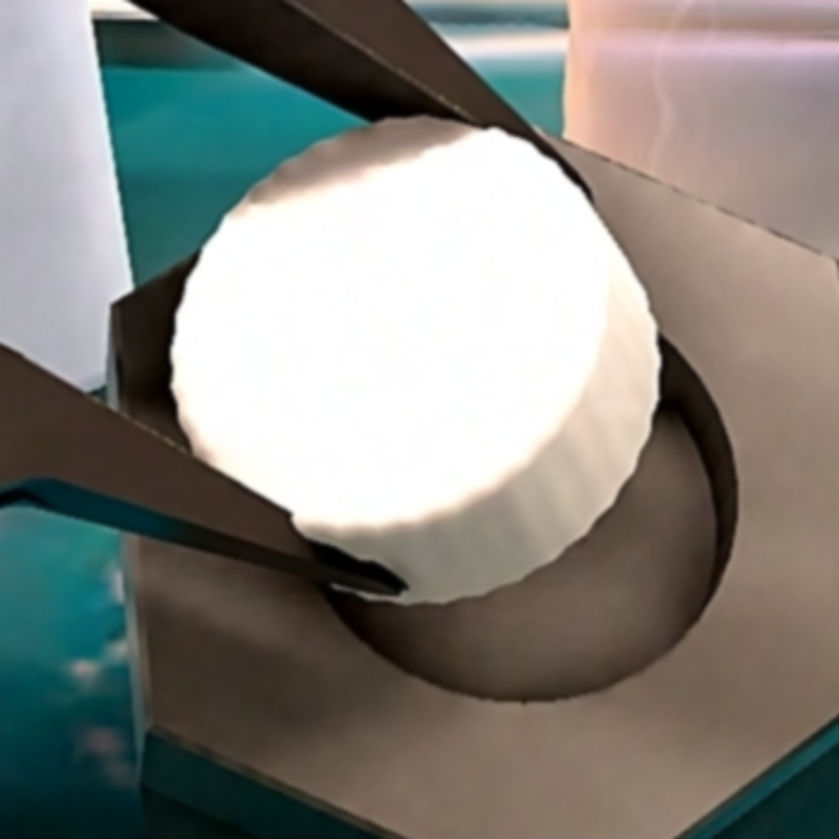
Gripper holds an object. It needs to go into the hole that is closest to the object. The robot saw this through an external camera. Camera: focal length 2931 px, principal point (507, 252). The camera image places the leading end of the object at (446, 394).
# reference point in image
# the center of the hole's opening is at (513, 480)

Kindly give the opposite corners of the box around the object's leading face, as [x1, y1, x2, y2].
[240, 196, 661, 605]

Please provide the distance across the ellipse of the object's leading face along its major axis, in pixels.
449 px

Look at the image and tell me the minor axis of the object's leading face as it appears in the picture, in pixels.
380 px

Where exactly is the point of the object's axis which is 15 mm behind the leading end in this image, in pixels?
(381, 315)

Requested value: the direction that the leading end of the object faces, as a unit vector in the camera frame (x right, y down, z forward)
[0.32, 0.45, 0.84]

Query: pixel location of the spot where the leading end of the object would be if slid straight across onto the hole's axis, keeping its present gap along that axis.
(532, 435)

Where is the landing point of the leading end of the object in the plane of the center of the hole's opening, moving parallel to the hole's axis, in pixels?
(430, 440)

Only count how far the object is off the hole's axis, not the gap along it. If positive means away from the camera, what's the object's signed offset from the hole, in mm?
+0.7 mm

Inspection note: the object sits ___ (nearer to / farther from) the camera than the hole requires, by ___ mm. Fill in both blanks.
Farther from, 0.7 mm

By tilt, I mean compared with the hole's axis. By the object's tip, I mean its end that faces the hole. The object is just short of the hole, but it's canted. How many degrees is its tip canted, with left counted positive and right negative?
-26°

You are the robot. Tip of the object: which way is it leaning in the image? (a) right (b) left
a

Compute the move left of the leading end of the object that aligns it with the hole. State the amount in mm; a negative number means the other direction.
-7.8
